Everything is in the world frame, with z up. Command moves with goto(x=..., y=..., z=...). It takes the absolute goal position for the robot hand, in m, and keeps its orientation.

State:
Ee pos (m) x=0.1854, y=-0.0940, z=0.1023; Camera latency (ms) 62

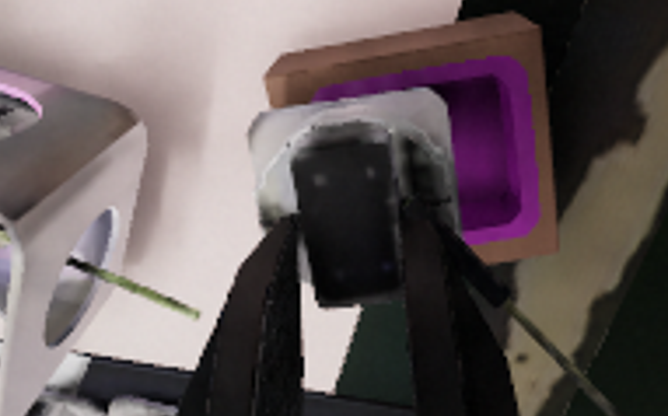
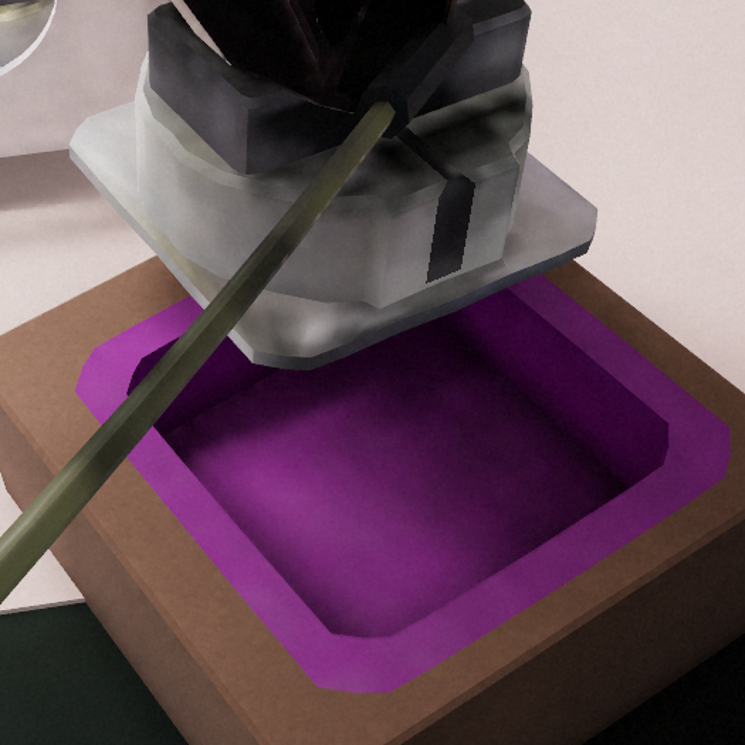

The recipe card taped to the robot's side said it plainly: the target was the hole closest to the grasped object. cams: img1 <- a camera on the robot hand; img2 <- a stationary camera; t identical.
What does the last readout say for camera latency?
62 ms
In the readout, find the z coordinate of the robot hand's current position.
0.1023
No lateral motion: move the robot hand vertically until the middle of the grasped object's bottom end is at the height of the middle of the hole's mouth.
goto(x=0.1854, y=-0.0940, z=0.0850)
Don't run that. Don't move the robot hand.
goto(x=0.1854, y=-0.0940, z=0.1023)
